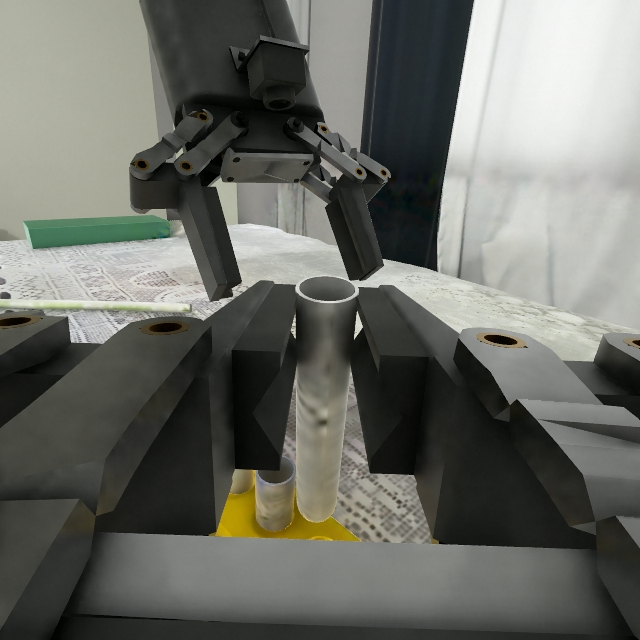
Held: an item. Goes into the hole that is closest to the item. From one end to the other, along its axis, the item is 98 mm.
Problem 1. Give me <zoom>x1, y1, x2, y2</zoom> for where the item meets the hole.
<zoom>170, 340, 410, 580</zoom>
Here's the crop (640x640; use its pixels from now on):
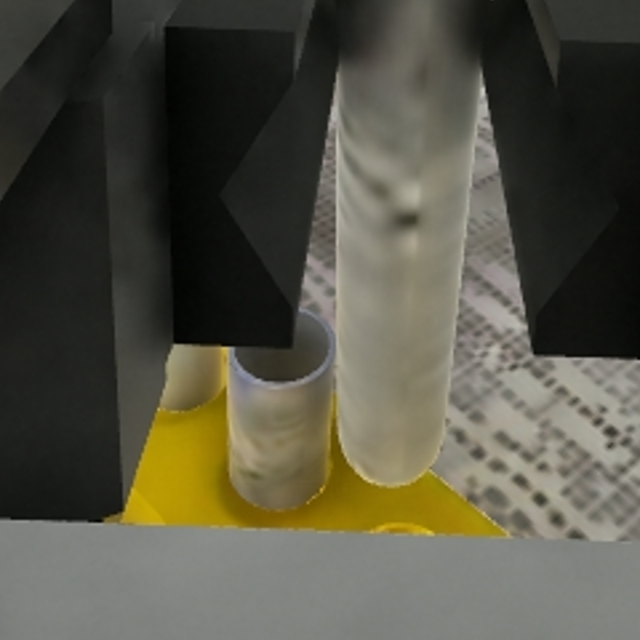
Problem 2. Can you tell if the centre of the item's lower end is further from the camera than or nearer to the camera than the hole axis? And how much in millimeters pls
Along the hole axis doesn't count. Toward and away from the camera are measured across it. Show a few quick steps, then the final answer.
Bottom at x=390, y=449, hole at x=401, y=574
Gap along the axis ≈ 17.8 mm
Pushed straight in, it lands at x=384, y=531
Its miss has a component of 41.1 px further from the camera
Scale that way ≈ 6.15 px/mm
Offset = 41.1 / 6.15 = 6.7 mm
Answer: further, 6.7 mm
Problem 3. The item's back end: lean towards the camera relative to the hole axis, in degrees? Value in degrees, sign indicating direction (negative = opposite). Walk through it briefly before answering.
If it were straight, the item would be seen about 40° from end-on
It's seen about 32° from end-on
Its back end leans 40 - 32 = 8° nearer to the camera, so its bottom points further from the camera
Answer: 8
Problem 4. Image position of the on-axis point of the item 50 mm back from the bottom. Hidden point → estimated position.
x=402, y=208
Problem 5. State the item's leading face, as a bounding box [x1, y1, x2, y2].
[346, 409, 433, 492]
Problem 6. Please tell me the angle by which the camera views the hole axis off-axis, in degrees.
35 degrees
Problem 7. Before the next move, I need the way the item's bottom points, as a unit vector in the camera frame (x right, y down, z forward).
[-0.04, 0.86, 0.51]
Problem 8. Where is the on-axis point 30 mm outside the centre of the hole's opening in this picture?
x=412, y=428
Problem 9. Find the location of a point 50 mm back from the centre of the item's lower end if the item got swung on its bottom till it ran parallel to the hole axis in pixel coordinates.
x=407, y=172
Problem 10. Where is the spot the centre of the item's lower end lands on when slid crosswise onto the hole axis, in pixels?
x=408, y=490
